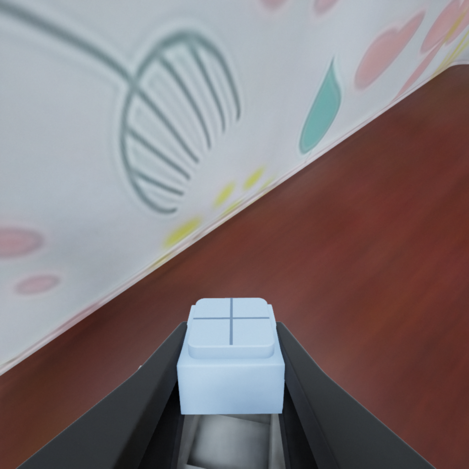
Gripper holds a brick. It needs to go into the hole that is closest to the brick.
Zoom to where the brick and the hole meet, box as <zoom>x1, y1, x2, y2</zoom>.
<zoom>120, 259, 330, 469</zoom>
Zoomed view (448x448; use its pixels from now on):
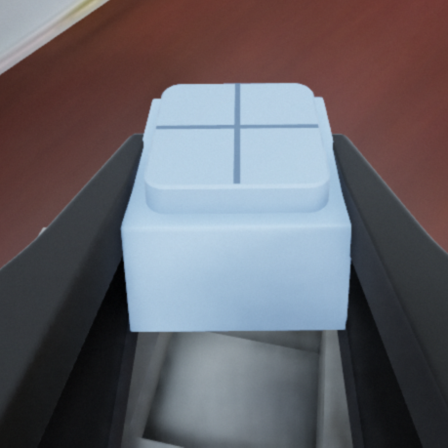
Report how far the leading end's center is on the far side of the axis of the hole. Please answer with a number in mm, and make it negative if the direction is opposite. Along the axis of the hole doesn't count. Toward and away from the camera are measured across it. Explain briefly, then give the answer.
Leading end at [238, 245], hole at [238, 361]
Gap along the axis ≈ 29.7 mm
Pushed straight in, it lands at [227, 371]
Its miss has a component of 10.9 px nearer to the camera
Scale that way ≈ 5.21 px/mm
Offset = 10.9 / 5.21 = 2.1 mm
Answer: -2.1
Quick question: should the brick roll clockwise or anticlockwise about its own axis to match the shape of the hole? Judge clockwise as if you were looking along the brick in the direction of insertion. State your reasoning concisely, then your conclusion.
Across its leading end, its midline runs from [145, 246] to [331, 244]
Matched to the hole, that would run from [149, 234] to [332, 256]
So it's rolled about 9° anticlockwise
Answer: Clockwise
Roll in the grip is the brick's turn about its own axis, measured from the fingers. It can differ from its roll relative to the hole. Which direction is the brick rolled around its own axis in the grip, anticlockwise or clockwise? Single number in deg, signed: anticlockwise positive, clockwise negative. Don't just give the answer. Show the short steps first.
Across its leading end, its midline runs from [145, 246] to [331, 244]
Square in the fingers, that would run from [145, 245] to [331, 245]
So it's rolled about 1° anticlockwise
Answer: +1
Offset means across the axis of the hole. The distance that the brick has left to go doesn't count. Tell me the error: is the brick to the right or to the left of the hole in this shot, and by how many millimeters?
To the left, 1.8 millimeters
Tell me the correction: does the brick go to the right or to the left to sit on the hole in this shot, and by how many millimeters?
To the right, 1.8 millimeters
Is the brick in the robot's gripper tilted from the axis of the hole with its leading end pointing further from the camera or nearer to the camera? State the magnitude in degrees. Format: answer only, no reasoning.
Further, 1 deg
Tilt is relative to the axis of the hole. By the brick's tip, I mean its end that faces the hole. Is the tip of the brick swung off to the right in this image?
Yes.
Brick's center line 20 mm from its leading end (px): [237, 147]
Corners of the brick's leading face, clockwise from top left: [157, 182], [319, 180], [347, 330], [129, 333]
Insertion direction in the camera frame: [-0.07, 0.95, 0.31]
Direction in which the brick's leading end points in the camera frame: [0.01, 0.95, 0.32]
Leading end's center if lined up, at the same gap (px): [249, 237]
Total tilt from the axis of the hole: 4 deg
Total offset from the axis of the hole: 2.8 mm
